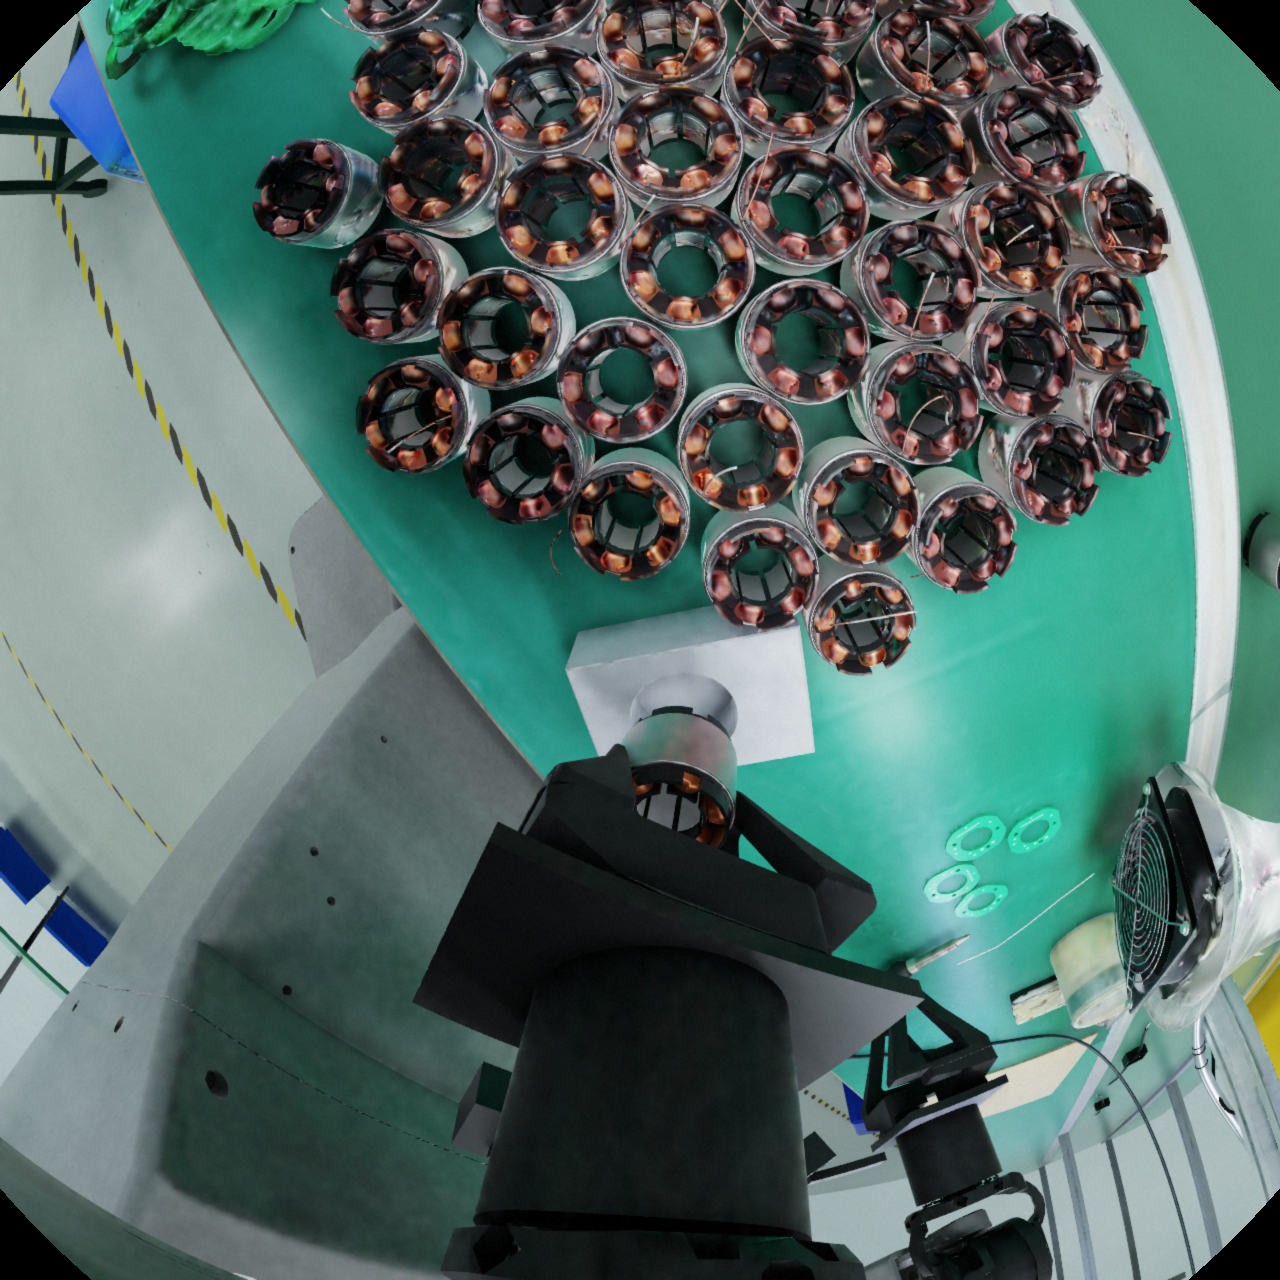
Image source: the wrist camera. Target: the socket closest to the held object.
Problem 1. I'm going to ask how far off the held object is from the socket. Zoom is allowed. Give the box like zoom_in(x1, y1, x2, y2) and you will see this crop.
zoom_in(540, 550, 870, 880)
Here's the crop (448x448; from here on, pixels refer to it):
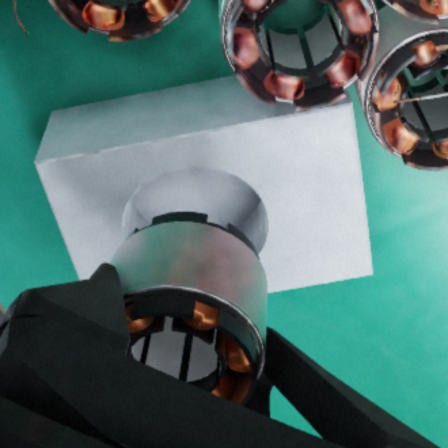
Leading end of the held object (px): (189, 271)
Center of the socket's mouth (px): (195, 227)
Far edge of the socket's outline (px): (193, 283)
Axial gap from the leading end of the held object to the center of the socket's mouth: 29 mm
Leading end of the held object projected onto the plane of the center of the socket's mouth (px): (191, 211)
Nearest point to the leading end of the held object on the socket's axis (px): (193, 288)
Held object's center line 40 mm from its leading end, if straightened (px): (185, 375)

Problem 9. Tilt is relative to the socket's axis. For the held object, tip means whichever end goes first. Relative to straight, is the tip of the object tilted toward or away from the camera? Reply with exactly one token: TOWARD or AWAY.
AWAY

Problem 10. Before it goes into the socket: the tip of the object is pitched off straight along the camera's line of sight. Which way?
Away from the lens

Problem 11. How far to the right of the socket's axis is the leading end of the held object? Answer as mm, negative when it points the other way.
-1

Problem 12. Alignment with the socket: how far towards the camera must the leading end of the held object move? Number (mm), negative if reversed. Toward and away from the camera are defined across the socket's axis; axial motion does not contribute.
-6

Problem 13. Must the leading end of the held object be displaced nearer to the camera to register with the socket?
No

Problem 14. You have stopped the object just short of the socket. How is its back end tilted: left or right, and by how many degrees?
Left, 4.2°

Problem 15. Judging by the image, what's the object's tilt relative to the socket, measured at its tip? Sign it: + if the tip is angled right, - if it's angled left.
4.2°
